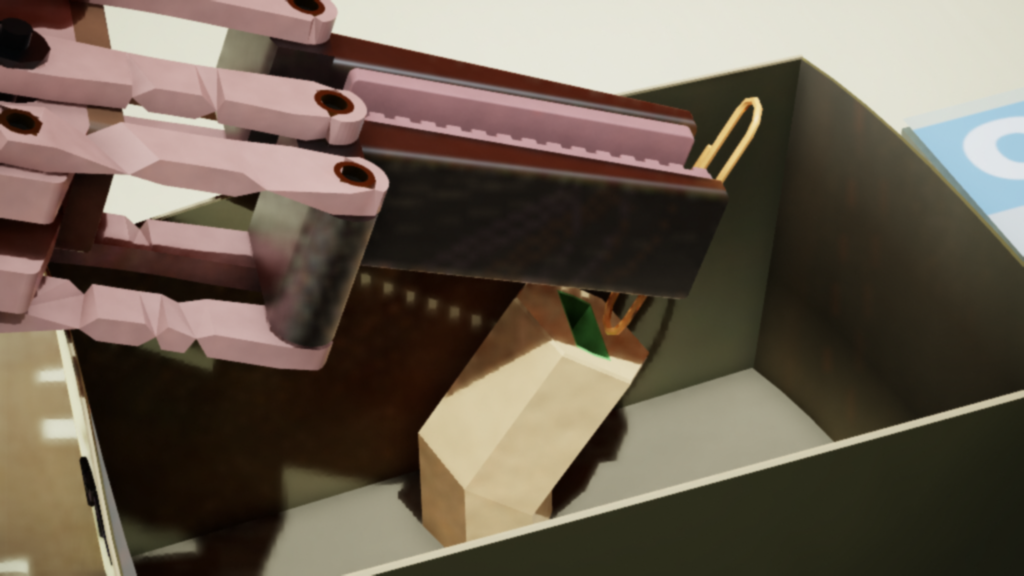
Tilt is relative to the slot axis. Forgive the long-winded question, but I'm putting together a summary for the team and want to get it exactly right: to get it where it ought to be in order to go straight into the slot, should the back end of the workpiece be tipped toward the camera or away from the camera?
Away
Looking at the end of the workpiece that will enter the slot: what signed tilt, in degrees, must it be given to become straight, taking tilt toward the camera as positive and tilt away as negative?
2°
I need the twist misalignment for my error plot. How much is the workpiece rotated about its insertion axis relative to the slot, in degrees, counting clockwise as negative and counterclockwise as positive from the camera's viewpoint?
-4°
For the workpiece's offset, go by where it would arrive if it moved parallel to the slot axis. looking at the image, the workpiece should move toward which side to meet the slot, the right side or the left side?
the left side
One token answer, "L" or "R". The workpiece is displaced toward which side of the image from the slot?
R
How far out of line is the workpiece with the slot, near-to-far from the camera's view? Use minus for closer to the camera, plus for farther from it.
-0.8 mm
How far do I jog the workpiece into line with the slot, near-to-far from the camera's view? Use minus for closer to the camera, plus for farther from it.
+0.8 mm
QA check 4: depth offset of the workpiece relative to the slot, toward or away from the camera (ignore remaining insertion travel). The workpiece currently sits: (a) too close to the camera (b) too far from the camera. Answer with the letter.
a
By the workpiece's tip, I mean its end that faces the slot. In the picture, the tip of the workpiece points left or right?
right
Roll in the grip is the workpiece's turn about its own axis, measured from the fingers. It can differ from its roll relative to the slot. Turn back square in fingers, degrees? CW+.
-5°
